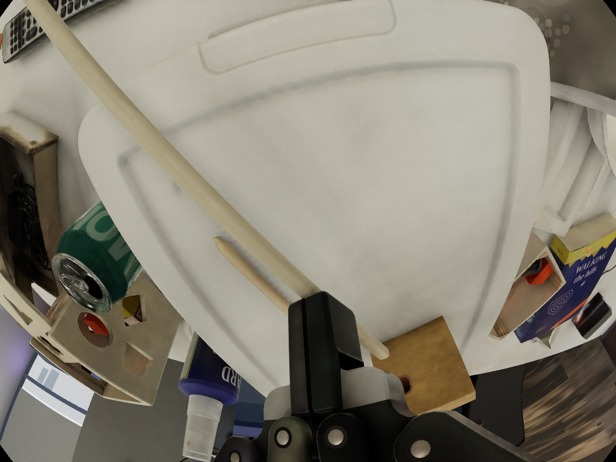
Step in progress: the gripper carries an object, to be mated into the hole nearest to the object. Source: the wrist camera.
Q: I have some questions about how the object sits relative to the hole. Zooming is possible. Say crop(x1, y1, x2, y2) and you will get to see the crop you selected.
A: crop(340, 310, 440, 410)
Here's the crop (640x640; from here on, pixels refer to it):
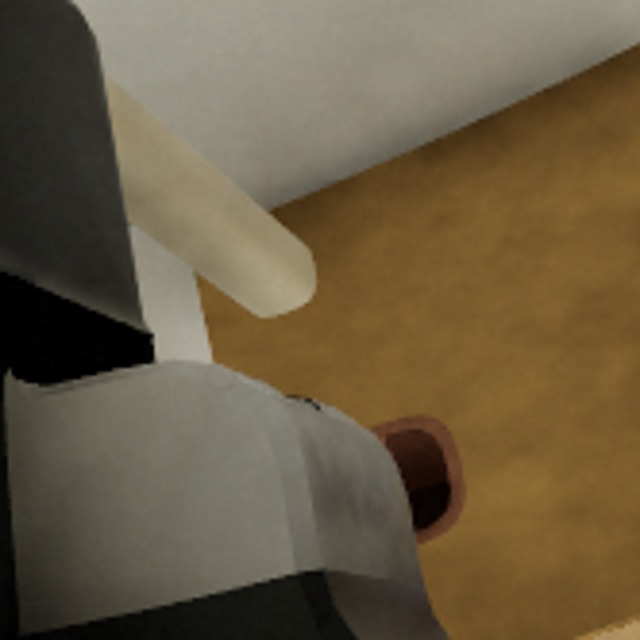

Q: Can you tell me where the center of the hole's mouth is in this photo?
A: (392, 485)

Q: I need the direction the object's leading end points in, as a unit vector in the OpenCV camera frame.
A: [0.58, 0.64, 0.50]

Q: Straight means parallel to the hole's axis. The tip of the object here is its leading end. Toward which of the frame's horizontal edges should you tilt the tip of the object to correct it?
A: Toward the bottom edge

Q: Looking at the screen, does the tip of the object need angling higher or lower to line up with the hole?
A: Lower

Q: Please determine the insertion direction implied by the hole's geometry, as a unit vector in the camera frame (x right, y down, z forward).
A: [0.53, 0.70, 0.49]

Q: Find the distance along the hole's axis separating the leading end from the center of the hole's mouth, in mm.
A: 29.1

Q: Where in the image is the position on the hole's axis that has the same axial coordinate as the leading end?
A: (296, 396)

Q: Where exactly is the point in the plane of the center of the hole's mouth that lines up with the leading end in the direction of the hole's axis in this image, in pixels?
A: (377, 386)

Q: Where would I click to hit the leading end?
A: (280, 280)

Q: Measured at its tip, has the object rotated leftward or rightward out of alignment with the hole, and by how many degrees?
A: Rightward, 4°

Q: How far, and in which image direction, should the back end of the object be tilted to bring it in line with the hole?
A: 4° to the right

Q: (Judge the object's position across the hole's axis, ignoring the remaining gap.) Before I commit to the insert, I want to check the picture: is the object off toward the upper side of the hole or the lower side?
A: It's off toward the upper side in the picture.
